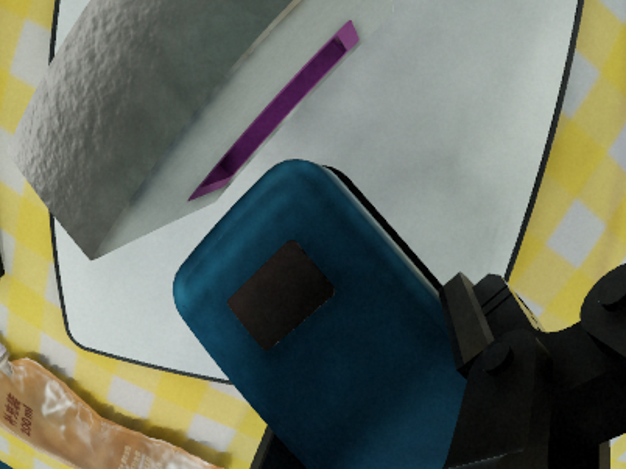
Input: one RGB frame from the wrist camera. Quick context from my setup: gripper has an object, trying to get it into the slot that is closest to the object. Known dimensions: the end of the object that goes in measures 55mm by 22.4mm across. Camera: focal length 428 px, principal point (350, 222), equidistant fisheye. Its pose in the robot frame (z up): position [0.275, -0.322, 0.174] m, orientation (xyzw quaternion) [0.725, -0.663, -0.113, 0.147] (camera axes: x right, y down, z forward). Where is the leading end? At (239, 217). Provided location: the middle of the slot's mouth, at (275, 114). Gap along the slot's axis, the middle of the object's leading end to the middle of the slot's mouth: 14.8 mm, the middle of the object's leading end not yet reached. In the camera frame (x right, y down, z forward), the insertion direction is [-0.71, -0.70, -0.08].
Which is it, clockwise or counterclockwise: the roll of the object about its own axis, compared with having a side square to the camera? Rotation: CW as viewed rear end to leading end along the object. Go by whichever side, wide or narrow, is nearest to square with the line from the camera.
Counterclockwise
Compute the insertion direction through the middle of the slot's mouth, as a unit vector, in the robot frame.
[0.61, 0.76, -0.20]
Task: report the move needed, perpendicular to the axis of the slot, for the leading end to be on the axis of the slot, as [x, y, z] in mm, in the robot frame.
[16.3, -17.2, -15.5]
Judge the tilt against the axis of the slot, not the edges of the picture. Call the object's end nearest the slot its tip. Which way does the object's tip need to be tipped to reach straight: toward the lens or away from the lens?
Toward the lens, by 12°.
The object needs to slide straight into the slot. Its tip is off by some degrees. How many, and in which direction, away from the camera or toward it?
12 degrees, away from the camera.
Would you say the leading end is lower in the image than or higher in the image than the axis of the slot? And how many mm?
27 mm lower
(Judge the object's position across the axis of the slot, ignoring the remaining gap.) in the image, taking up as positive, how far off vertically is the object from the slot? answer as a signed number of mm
-27 mm
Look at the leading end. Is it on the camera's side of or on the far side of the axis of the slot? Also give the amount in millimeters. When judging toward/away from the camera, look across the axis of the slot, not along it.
8 mm to the camera's side
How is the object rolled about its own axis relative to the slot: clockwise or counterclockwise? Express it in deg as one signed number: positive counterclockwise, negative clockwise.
0
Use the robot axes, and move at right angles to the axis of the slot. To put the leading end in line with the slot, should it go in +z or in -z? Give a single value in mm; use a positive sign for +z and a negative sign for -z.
-16
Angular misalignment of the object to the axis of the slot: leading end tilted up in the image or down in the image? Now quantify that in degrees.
5 deg up
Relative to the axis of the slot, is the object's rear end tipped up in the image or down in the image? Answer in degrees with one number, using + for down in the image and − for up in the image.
+5
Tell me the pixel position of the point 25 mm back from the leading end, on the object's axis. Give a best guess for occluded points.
(299, 291)
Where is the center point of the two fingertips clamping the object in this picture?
(383, 384)
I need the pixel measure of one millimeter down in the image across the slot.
3.5
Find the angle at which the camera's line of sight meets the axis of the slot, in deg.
77
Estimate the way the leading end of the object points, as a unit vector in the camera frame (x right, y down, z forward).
[-0.65, -0.75, 0.14]
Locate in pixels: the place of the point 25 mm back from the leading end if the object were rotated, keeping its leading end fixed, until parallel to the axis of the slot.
(307, 284)
